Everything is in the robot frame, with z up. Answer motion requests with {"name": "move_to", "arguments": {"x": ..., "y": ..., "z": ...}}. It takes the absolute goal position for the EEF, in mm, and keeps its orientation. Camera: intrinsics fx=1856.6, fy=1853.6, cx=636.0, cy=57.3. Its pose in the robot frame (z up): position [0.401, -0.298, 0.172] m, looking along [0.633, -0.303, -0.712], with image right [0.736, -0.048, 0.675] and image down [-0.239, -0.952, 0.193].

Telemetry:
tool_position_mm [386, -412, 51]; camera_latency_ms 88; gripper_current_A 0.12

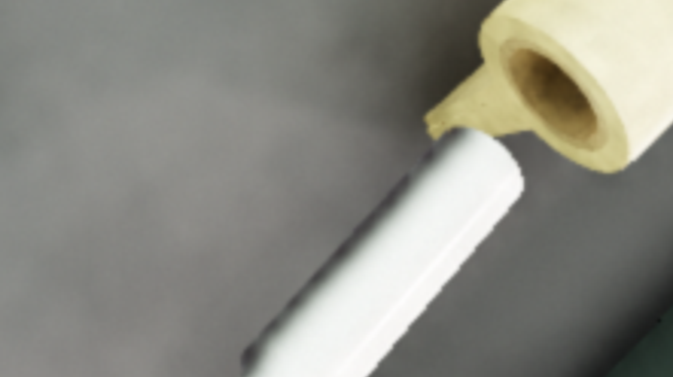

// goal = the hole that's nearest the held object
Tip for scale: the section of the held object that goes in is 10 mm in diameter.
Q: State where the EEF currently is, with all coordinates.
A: [386, -412, 51]
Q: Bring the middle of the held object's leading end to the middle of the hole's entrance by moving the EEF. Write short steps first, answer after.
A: Now at [386, -412, 51]
Move by [8, 6, 2]
x: 386 + 8 = 394
y: -412 + 6 = -406
z: 51 + 2 = 53
Answer: {"name": "move_to", "arguments": {"x": 394, "y": -406, "z": 53}}
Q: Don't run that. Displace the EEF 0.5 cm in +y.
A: {"name": "move_to", "arguments": {"x": 386, "y": -407, "z": 51}}
